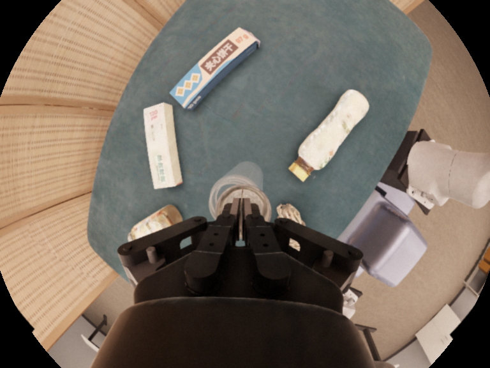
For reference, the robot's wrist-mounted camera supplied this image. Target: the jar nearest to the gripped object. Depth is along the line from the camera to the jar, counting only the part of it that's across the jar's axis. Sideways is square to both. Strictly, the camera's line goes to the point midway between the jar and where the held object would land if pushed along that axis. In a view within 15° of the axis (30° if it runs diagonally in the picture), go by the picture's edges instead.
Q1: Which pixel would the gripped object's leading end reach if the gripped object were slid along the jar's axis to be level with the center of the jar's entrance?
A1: (246, 200)
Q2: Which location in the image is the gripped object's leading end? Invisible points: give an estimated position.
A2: (243, 209)
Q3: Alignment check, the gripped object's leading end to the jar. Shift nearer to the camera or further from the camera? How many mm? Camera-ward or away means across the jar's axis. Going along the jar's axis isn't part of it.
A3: further, 12.9 mm
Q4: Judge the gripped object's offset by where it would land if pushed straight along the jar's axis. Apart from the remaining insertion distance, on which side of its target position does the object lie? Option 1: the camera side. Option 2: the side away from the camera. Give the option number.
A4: 1
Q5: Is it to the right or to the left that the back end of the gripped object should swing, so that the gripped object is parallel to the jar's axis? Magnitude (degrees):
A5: left, 3°
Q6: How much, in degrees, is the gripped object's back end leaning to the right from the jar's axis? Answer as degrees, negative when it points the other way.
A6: 3
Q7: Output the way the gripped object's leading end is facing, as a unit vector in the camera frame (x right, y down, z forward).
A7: [-0.01, -0.07, 1.00]
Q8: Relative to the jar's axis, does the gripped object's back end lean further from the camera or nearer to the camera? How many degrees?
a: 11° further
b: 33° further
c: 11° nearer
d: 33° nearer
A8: c
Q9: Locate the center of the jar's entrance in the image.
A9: (232, 206)
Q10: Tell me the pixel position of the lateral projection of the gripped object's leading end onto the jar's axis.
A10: (228, 215)
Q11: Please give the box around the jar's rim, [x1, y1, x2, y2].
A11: [210, 184, 255, 227]
